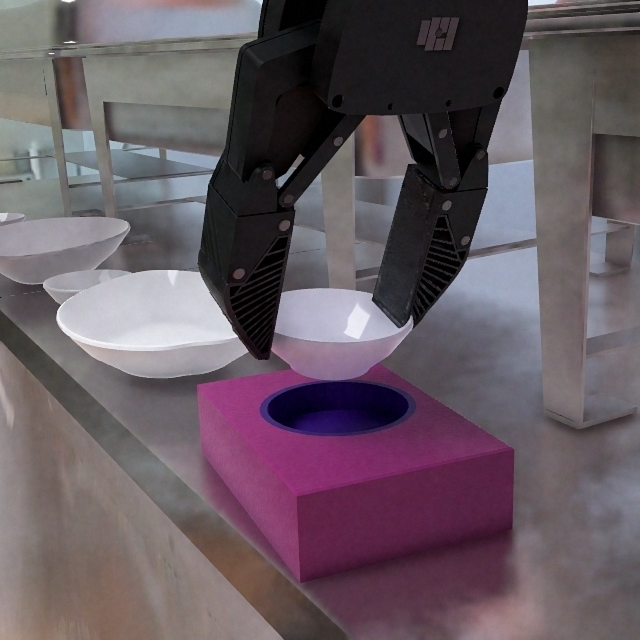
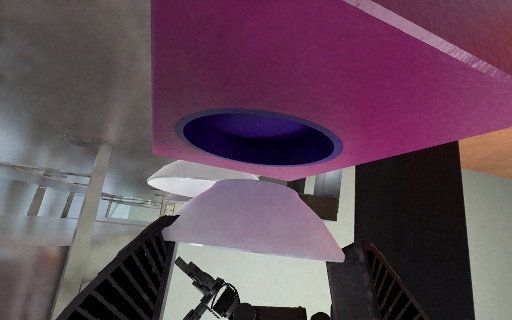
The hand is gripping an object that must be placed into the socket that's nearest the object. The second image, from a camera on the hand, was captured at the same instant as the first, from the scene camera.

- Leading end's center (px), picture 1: (329, 364)
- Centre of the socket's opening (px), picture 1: (337, 405)
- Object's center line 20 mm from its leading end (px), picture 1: (331, 321)
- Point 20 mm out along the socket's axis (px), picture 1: (336, 363)
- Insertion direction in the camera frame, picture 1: [0.03, 0.96, 0.27]
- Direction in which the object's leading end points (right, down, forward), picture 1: [-0.03, 0.94, 0.34]
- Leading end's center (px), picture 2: (255, 191)
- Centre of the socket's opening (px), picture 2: (257, 146)
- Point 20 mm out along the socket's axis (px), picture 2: (252, 192)
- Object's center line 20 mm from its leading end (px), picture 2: (249, 240)
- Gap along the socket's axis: 19.2 mm
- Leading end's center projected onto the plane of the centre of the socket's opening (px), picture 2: (260, 148)
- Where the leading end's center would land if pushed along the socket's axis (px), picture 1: (331, 404)
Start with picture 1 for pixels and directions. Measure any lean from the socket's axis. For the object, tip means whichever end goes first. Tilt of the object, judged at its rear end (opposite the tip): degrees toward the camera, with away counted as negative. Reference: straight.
4°
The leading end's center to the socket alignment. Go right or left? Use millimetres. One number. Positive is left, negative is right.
-3.0
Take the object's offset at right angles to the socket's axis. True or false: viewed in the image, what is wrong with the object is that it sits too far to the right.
False
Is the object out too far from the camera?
Yes
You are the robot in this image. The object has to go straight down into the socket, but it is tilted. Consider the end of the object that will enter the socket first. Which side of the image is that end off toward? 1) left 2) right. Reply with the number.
1
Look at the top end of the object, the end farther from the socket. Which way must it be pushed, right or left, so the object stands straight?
Left
